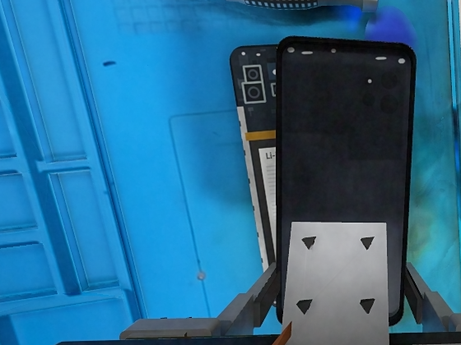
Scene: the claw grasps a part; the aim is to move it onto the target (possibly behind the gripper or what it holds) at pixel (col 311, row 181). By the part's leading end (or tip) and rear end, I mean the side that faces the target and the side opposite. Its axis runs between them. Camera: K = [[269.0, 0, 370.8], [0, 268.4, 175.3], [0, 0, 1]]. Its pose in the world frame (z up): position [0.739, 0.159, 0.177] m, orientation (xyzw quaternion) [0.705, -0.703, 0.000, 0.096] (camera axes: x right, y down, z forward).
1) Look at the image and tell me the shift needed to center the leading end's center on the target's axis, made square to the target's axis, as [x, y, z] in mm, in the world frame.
[3.2, 20.0, 0.0]
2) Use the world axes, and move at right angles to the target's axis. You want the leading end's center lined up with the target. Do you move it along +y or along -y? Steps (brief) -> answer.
Move right ≈ -20.0 mm, along [0.01, -1.00, 0.00]
Move toward the bottom of the picture ≈ -3.4 mm, along [-1.00, -0.01, 0.00]
y: -20.0 × -1.0 + -3.4 × -0.01 = 20.0 mm
Final answer: +y
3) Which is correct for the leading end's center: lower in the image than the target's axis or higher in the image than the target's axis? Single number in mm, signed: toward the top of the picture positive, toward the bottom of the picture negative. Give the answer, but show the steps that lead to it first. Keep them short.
Leading end at [344, 188], target at [311, 181]
Gap along the axis ≈ 9.7 mm
Pushed straight on, it lands at [344, 186]
Its miss has a component of 5.4 px toward the bottom of the picture
Scale that way ≈ 1.58 px/mm
Offset = 5.4 / 1.58 = 3.4 mm
Final answer: -3.4
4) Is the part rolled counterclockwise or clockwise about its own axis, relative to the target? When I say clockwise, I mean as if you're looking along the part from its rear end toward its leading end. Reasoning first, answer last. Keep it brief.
Across its leading end, its midline runs from [284, 187] to [403, 190]
Matched to the target, that would run from [284, 195] to [403, 182]
So it's rolled about 7° clockwise
Final answer: clockwise
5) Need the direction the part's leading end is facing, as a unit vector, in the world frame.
[-0.03, -0.07, -1.00]
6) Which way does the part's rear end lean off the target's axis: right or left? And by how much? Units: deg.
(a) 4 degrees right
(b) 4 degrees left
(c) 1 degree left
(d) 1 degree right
b
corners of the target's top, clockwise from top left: [225, 45], [358, 39], [381, 292], [268, 311]
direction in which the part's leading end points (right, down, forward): [-0.07, -0.11, 0.99]
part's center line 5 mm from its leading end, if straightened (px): [344, 190]
